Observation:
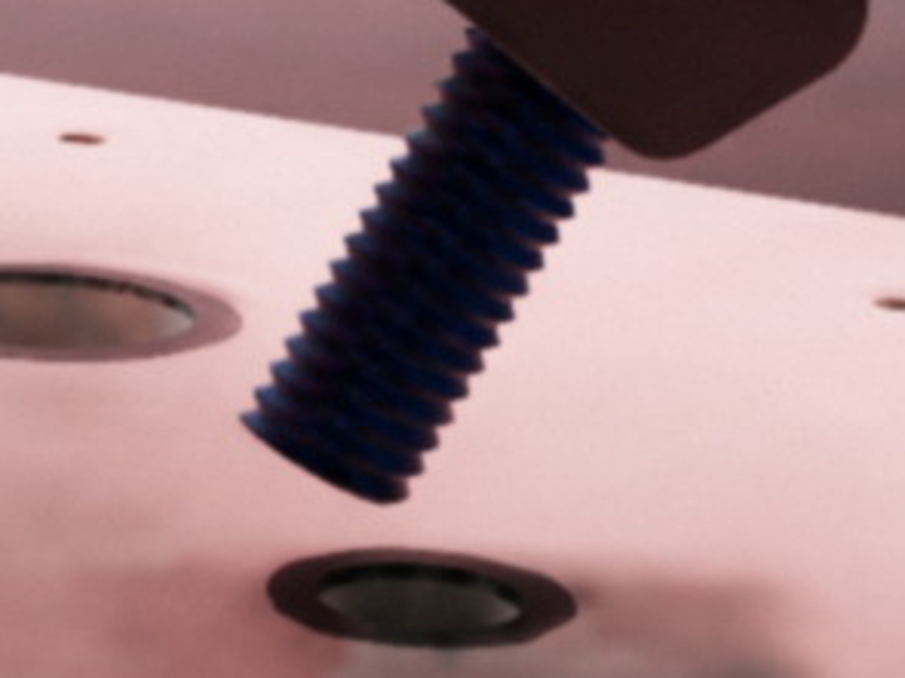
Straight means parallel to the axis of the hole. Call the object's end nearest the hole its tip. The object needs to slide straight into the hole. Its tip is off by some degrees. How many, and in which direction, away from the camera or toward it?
5.1 degrees, toward the camera.
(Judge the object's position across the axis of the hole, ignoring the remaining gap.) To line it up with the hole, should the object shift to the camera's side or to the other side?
the camera's side
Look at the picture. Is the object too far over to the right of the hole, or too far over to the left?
left
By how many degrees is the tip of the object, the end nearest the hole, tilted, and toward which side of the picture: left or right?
26.0° to the left
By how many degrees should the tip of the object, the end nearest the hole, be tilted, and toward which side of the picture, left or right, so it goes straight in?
26.0° to the right
